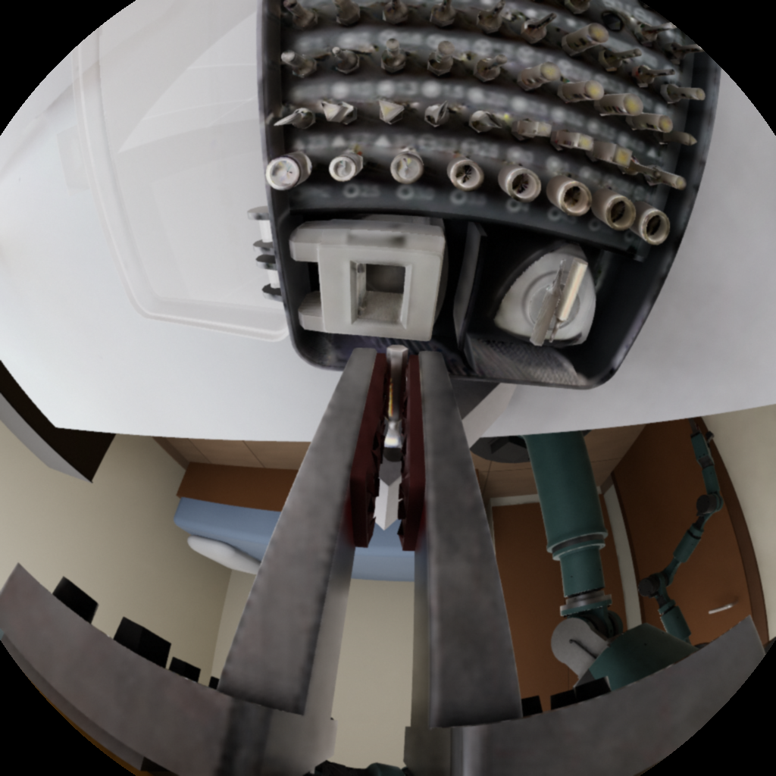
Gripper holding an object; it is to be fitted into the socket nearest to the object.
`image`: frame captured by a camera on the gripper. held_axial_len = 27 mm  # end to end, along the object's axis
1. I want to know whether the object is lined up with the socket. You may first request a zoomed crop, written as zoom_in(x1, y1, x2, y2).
zoom_in(310, 360, 470, 520)
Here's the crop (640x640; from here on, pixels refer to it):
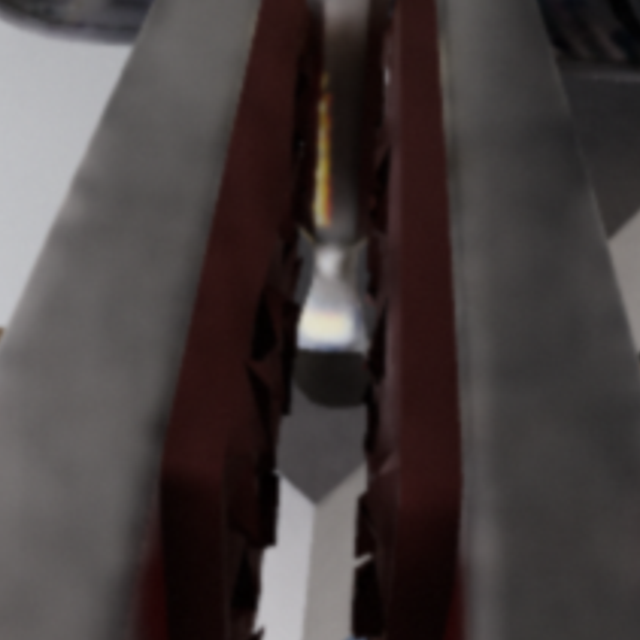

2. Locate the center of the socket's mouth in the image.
(337, 368)

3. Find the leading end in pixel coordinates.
(331, 347)

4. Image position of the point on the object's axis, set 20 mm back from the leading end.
(345, 71)

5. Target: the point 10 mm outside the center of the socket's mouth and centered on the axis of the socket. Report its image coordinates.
(346, 281)

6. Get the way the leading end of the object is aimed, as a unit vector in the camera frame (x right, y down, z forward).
[-0.03, 0.88, 0.48]

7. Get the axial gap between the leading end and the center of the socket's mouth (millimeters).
3 mm

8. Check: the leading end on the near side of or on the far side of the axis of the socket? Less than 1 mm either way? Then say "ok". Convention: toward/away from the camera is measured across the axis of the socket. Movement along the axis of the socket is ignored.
ok

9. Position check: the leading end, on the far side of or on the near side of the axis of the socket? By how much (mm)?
0 mm

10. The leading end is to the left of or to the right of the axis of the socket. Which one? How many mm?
Left, 1 mm

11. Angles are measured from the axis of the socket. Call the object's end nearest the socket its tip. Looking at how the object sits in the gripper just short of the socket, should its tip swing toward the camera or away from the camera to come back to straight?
Its tip should swing 18° away from the camera.
